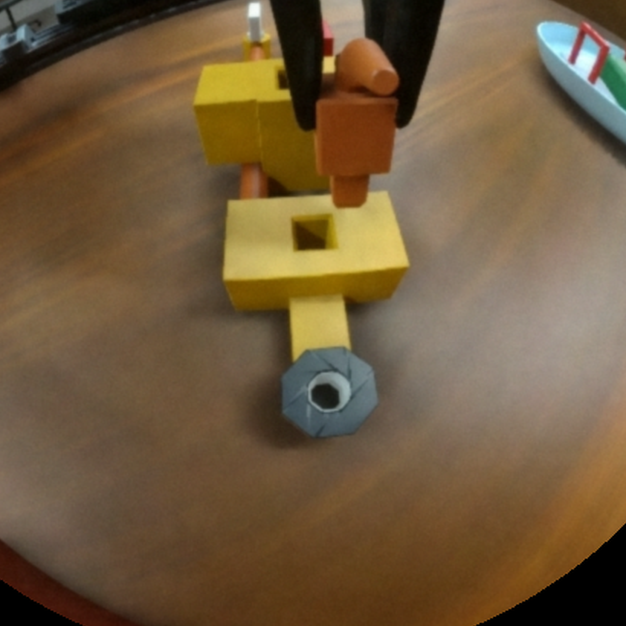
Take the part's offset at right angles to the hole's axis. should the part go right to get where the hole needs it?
no
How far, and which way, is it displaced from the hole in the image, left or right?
7.0 mm right
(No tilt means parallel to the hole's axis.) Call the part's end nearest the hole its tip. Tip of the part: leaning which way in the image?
Right
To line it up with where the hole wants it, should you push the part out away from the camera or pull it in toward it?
Pull in
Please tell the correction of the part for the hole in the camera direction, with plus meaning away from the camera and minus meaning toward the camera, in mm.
-6.0 mm
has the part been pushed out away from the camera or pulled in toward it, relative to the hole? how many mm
pushed out away from the camera, 6.0 mm
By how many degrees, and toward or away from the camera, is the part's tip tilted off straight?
8.3 degrees, toward the camera.
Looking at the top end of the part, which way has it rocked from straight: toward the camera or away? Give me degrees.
Away from the camera, 8.3°
